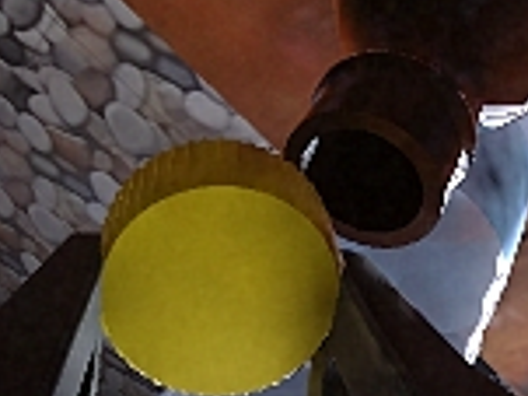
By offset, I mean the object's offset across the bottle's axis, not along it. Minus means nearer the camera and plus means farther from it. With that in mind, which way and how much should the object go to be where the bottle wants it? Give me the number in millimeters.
-5 mm
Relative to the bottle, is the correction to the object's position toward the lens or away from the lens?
Toward the lens
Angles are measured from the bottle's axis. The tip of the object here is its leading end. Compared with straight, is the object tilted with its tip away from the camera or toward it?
It's tilted with its tip away from the camera.
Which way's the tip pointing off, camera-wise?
Away from the camera.
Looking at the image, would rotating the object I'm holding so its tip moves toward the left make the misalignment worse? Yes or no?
Yes
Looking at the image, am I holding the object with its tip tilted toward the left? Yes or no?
Yes
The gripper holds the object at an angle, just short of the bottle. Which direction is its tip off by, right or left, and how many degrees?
Left, 18 degrees
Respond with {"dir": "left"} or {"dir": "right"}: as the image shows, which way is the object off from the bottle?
{"dir": "left"}
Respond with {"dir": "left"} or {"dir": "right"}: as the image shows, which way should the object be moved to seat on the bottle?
{"dir": "right"}
